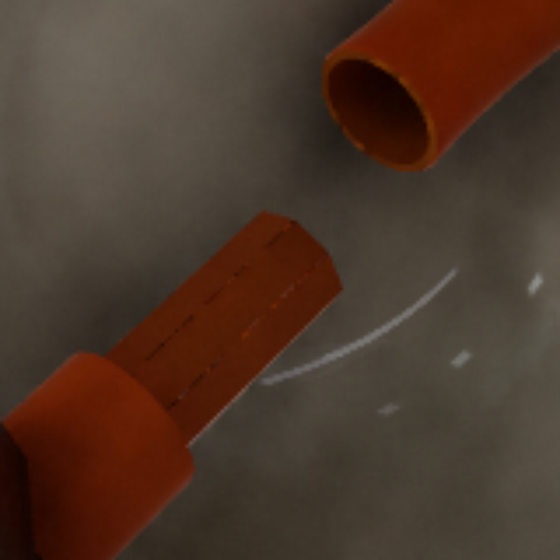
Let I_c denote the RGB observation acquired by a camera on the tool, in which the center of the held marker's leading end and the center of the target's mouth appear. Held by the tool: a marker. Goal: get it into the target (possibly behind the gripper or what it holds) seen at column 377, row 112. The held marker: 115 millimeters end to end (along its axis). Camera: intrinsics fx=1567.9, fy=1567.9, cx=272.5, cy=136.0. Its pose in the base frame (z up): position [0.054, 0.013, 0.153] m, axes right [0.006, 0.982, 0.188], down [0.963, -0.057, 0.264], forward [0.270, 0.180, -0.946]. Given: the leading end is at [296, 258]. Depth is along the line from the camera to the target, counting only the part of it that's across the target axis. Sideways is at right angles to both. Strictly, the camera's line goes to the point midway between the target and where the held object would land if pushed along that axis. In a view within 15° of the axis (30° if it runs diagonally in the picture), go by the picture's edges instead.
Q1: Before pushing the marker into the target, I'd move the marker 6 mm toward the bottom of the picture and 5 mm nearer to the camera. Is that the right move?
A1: Not yet. That move goes the wrong way. Shift the marker 6 mm toward the top of the picture and 5 mm nearer to the camera. Then guide it straight in.

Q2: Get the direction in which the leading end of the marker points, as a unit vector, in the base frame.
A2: [-0.41, 0.76, -0.51]

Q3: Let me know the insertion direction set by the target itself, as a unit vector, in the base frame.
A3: [-0.41, 0.76, -0.50]

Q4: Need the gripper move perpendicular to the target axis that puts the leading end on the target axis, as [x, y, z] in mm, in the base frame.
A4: [-7.1, -2.6, 1.8]

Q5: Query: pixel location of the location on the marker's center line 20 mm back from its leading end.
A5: [176, 373]

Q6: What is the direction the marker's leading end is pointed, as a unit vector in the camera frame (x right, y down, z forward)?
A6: [0.64, -0.57, 0.51]

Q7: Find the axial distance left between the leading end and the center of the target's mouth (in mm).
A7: 18 mm

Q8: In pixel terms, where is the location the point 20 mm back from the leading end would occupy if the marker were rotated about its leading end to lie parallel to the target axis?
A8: [175, 373]

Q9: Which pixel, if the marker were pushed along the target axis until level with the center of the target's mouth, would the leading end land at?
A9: [394, 165]

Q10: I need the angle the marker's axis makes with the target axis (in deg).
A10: 1°
